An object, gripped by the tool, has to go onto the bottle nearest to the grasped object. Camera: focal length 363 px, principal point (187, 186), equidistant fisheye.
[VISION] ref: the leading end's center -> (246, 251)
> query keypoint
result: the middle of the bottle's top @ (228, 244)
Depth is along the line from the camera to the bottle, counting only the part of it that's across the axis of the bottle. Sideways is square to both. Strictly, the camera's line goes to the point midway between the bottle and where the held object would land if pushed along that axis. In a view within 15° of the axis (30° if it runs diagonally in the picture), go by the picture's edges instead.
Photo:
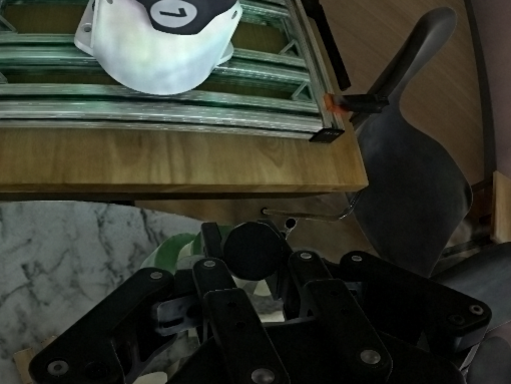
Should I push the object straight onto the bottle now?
No. Swing the object's tail end 4 degrees up in the image and 17 degrees away from the camera, pivoting on its leading end. Move the object 6.4 mm up in the image and 8.7 mm away from the camera. Then guide it straight on.
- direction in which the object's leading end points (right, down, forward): [-0.02, 0.16, 0.99]
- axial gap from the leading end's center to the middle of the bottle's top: 33.8 mm
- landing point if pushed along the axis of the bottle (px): (218, 263)
